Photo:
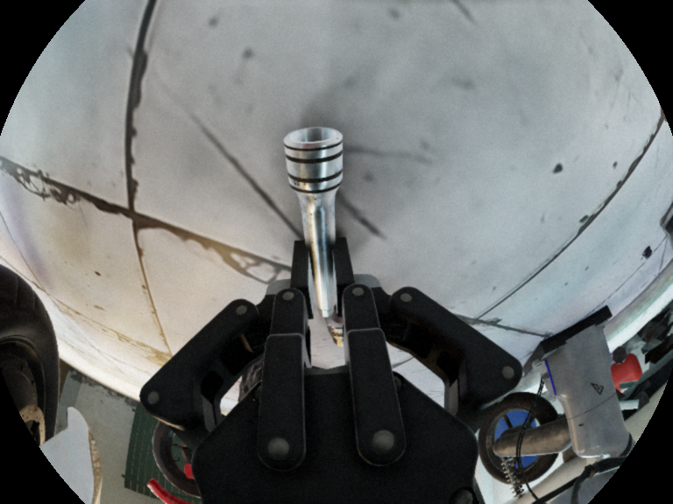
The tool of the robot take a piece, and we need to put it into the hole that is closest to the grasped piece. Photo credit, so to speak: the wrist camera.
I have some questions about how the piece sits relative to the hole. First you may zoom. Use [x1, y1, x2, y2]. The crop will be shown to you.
[280, 270, 380, 370]
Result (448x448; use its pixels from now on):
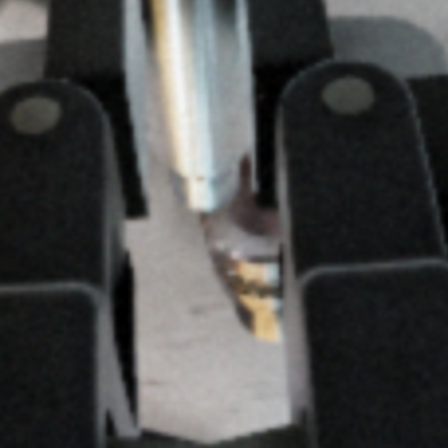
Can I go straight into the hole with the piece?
Not yet. Tilt the piece's rear end 4.7° left, pivoting on its leading end. Shift the piece 8.7 mm right and 3.1 mm toward the camera. Then slide it straight in.
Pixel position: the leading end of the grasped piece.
(205, 180)
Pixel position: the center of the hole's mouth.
(265, 202)
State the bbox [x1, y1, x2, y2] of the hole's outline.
[227, 170, 304, 236]
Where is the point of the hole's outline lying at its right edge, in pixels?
(304, 194)
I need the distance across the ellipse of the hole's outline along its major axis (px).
78 px
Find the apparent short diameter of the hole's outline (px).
66 px
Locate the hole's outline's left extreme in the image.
(227, 210)
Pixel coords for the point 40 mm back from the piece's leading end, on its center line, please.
(191, 21)
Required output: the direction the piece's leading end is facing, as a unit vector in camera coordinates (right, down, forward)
[0.01, 0.71, 0.71]
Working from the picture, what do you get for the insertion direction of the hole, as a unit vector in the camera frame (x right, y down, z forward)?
[0.10, 0.70, 0.71]
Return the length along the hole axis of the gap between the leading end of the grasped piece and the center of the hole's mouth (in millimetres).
5.5 mm
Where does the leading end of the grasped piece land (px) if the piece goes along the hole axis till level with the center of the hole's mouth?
(209, 197)
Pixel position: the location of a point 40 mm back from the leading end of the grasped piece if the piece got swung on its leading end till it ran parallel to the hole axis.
(165, 22)
